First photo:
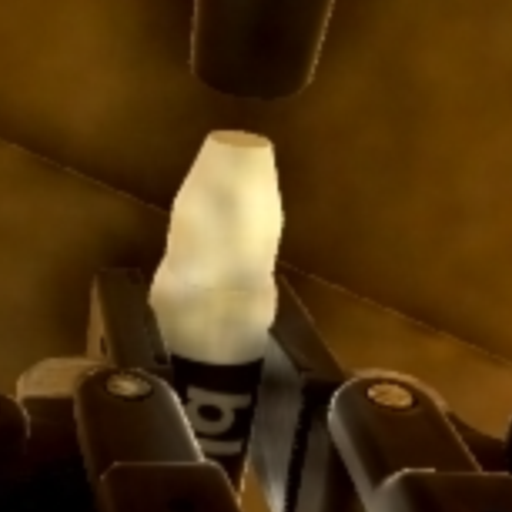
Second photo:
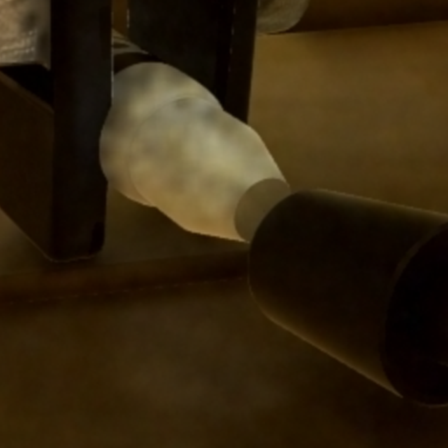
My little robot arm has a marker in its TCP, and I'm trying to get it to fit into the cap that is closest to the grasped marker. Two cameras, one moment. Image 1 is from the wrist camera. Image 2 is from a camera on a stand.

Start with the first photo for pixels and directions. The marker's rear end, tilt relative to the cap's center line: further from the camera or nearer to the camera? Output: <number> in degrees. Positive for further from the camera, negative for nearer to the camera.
-11
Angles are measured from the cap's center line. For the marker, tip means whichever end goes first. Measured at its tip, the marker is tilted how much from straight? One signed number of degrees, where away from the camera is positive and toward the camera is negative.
+11°
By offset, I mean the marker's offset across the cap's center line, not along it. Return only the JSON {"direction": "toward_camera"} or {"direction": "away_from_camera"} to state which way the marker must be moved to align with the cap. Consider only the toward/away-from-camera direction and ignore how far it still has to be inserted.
{"direction": "away_from_camera"}
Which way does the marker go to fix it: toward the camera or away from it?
Away from the camera, 3.4 mm.
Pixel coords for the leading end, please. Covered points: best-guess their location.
(239, 139)
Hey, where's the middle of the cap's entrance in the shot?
(249, 72)
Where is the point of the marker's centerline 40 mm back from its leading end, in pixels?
(194, 406)
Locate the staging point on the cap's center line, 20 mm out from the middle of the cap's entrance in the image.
(225, 206)
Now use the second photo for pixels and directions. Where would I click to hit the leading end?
(264, 210)
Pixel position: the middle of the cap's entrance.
(303, 257)
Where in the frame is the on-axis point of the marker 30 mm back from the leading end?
(136, 121)
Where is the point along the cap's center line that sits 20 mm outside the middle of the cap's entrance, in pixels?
(201, 217)
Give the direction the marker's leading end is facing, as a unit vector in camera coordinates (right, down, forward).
[0.51, 0.33, -0.79]
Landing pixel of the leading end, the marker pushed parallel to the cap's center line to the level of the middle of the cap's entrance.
(307, 226)
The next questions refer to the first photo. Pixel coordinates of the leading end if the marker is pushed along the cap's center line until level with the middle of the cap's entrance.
(249, 83)
